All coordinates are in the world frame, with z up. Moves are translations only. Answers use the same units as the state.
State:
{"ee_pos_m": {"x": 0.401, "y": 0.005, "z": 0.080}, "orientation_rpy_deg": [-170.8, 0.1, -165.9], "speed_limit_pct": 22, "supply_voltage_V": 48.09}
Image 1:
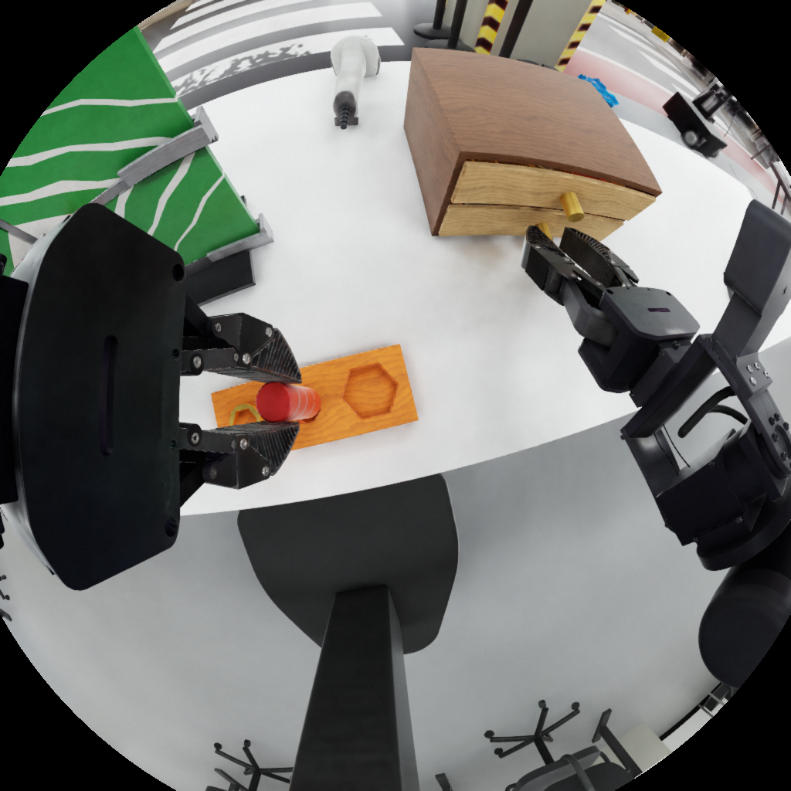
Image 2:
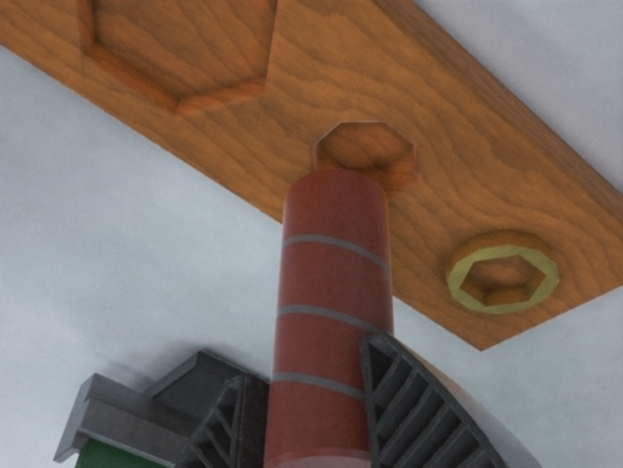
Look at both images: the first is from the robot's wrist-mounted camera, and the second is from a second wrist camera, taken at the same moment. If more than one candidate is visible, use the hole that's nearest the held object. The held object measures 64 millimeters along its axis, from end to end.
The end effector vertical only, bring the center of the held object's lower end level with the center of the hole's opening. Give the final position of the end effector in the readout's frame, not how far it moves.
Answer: {"x": 0.401, "y": 0.005, "z": 0.063}
